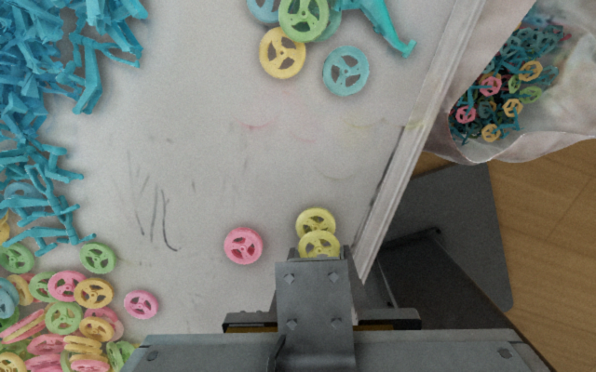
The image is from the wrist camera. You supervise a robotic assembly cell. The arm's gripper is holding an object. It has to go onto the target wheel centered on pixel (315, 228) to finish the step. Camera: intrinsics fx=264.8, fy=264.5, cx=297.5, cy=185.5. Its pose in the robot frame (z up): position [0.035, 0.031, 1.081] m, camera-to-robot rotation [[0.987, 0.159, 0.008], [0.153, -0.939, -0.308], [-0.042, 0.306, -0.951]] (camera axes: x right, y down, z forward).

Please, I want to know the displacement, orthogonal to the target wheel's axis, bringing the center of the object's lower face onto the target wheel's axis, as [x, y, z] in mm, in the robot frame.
[-3.9, 8.9, 0.0]

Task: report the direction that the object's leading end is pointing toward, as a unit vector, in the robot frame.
[-0.02, 0.08, -1.00]

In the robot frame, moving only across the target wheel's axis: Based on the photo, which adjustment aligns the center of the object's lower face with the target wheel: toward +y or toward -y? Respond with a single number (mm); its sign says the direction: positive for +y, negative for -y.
8.9

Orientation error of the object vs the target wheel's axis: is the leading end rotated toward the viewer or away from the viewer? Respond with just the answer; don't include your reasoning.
toward

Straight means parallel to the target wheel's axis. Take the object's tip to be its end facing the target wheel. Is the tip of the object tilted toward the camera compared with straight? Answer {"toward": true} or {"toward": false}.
{"toward": true}

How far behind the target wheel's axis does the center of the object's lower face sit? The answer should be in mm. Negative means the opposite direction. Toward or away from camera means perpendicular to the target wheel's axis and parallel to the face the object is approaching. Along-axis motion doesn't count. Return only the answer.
9.5

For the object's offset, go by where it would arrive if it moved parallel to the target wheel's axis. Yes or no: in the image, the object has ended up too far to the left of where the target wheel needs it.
No

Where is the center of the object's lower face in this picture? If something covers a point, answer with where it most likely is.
(318, 246)

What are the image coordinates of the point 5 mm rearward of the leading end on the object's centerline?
(319, 250)

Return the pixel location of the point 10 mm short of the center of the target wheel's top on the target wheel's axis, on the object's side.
(315, 234)

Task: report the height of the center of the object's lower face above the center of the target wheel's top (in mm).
10.9 mm

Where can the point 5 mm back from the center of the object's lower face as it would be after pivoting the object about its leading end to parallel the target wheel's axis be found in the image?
(319, 250)

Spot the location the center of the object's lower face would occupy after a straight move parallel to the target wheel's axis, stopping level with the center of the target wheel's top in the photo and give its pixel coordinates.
(318, 239)
